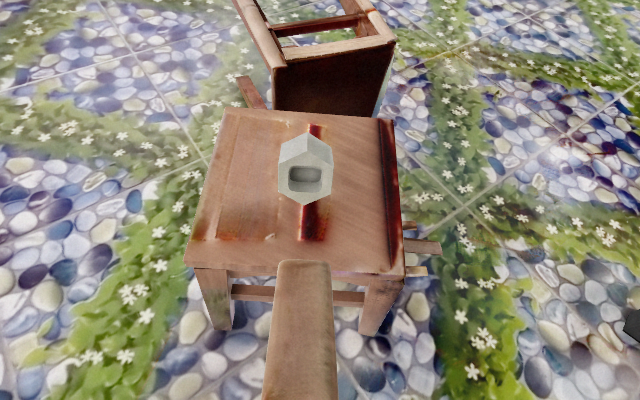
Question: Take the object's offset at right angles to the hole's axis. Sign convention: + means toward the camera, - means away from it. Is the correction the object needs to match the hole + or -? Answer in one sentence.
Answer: The correction is -.
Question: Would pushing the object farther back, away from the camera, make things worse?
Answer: No
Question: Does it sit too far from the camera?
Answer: No.
